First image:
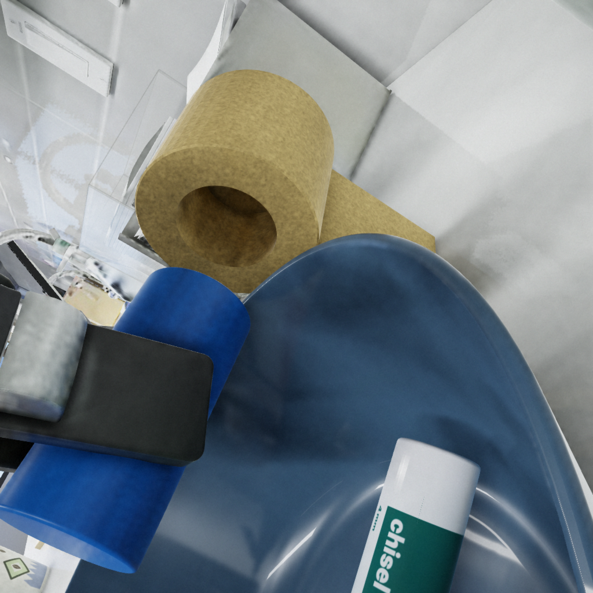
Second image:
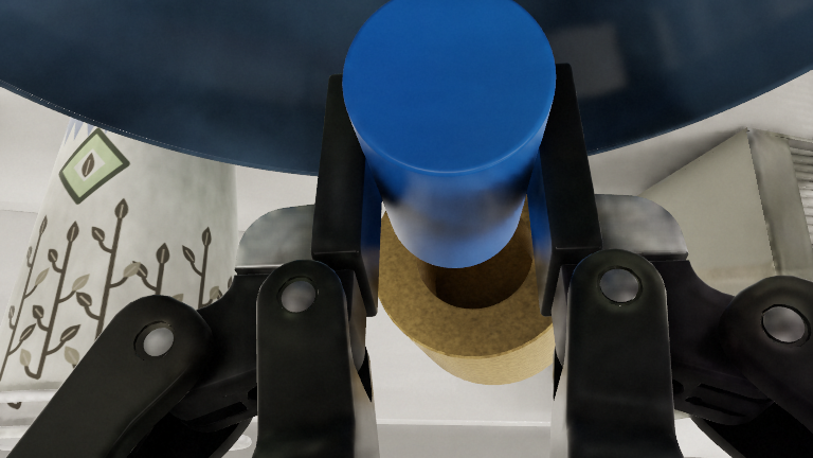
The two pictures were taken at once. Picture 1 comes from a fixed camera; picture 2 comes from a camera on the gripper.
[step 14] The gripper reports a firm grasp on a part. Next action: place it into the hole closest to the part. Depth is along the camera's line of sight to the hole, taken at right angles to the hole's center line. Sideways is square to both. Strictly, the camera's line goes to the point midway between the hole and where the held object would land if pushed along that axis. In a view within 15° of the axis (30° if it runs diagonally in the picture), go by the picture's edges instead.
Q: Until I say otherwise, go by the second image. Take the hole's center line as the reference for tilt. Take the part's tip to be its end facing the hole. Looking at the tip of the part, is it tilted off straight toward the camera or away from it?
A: Away
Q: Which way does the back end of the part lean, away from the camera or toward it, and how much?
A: Toward the camera, 8 degrees.
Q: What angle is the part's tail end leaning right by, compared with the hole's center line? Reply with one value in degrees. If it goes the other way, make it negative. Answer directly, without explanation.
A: 6
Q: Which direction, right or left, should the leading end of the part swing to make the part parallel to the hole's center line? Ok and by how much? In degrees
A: right, 6°
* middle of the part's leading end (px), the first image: [198, 306]
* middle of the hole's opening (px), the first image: [226, 229]
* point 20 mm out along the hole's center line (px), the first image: [208, 274]
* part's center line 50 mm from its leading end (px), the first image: [94, 489]
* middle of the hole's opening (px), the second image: [473, 251]
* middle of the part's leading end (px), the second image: [454, 204]
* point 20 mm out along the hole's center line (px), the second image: [462, 224]
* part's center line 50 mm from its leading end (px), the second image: [449, 106]
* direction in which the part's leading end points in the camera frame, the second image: [0.09, 0.26, 0.96]
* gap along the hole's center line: 0.032 m
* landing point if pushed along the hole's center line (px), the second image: [473, 250]
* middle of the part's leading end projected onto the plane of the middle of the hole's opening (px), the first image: [227, 229]
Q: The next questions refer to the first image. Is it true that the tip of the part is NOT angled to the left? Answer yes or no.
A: yes
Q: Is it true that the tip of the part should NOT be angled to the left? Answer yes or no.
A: no
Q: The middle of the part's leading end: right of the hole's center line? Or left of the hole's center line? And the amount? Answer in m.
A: 0.000 m
